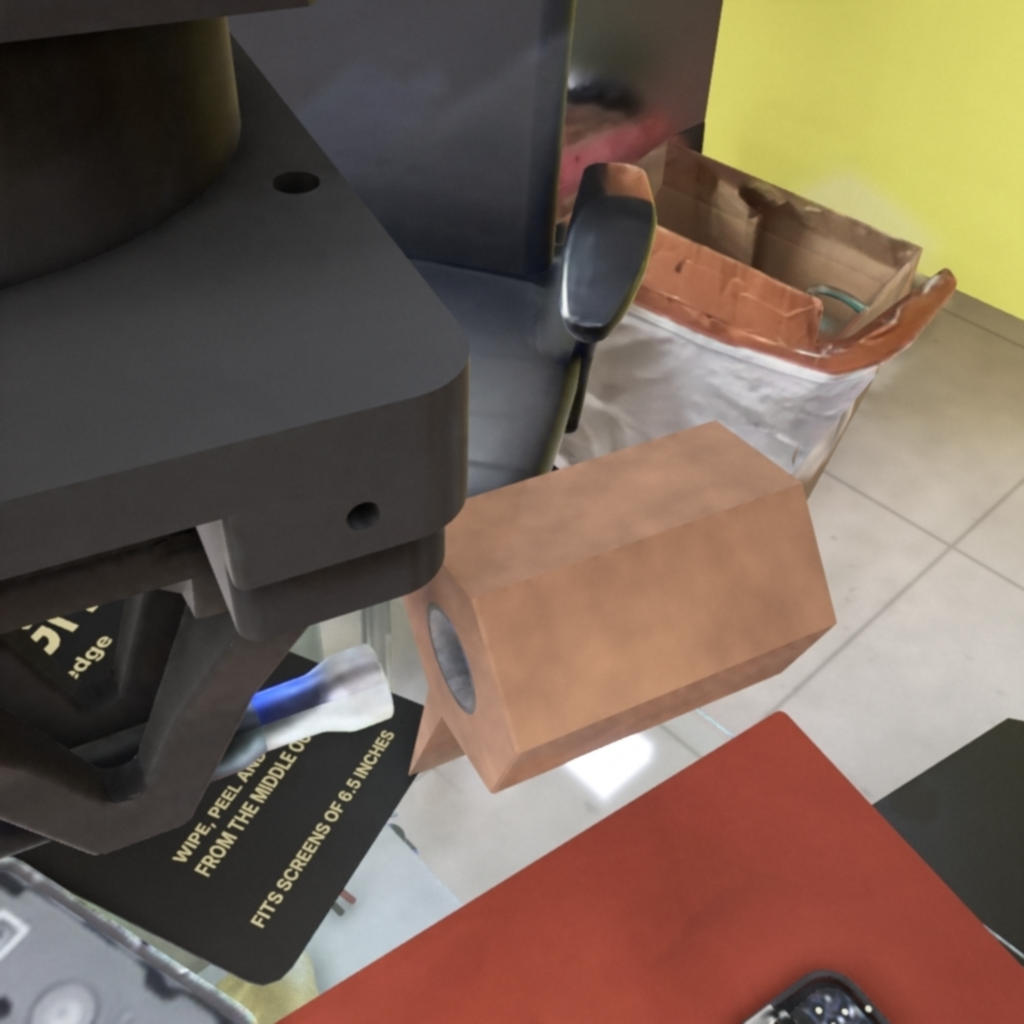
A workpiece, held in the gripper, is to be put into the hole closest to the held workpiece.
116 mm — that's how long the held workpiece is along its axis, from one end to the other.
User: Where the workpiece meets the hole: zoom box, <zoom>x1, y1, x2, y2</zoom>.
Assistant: <zoom>220, 500, 540, 820</zoom>
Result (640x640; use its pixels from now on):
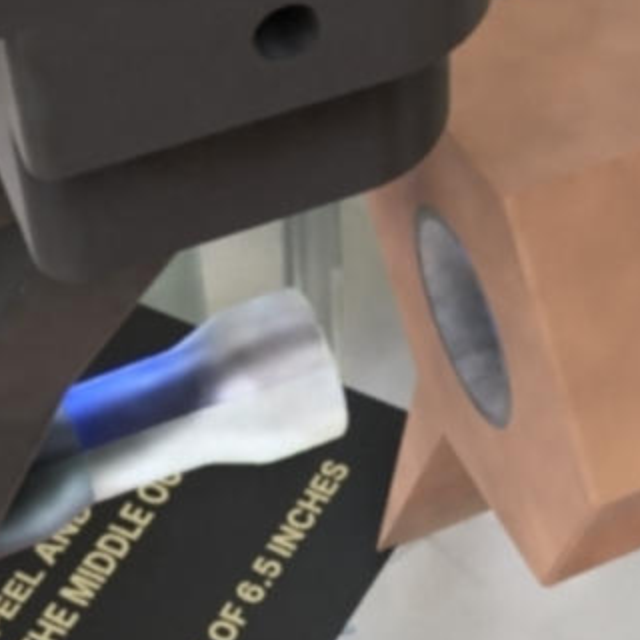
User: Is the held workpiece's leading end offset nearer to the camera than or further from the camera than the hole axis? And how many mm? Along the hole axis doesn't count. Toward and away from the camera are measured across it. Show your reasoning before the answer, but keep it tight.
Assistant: Leading end at (319, 359), hole at (461, 316)
Gap along the axis ≈ 12.4 mm
Pushed straight in, it lands at (463, 306)
Its miss has a component of 5.4 px nearer to the camera
Scale that way ≈ 3.1 px/mm
Offset = 5.4 / 3.1 = 1.7 mm
Answer: 1.7 mm nearer
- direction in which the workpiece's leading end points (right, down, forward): [0.89, -0.29, 0.34]
